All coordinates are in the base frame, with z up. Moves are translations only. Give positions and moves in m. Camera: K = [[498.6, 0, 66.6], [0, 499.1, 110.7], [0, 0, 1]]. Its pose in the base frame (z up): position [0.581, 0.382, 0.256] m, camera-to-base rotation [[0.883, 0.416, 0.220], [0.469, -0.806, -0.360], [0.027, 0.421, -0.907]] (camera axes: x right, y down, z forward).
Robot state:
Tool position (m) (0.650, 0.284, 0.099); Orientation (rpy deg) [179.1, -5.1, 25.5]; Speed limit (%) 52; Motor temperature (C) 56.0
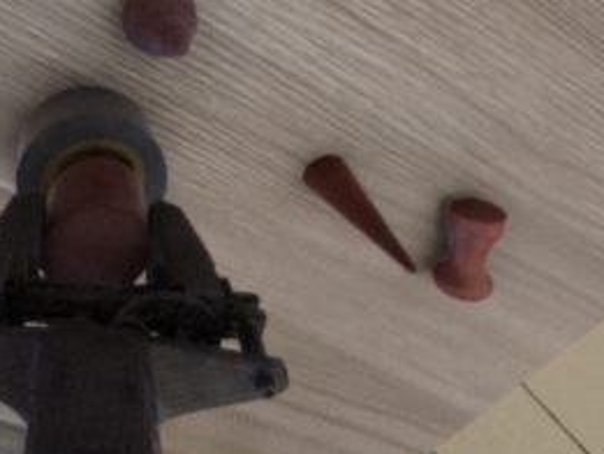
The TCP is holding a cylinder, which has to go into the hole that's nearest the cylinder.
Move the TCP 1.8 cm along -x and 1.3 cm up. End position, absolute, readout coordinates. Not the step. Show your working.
Now at (0.650, 0.284, 0.099)
Move by (-0.018, 0.000, 0.013)
x: 0.650 - 0.018 = 0.632
y: 0.284 + 0.000 = 0.284
z: 0.099 + 0.013 = 0.112
Answer: (0.632, 0.284, 0.112)
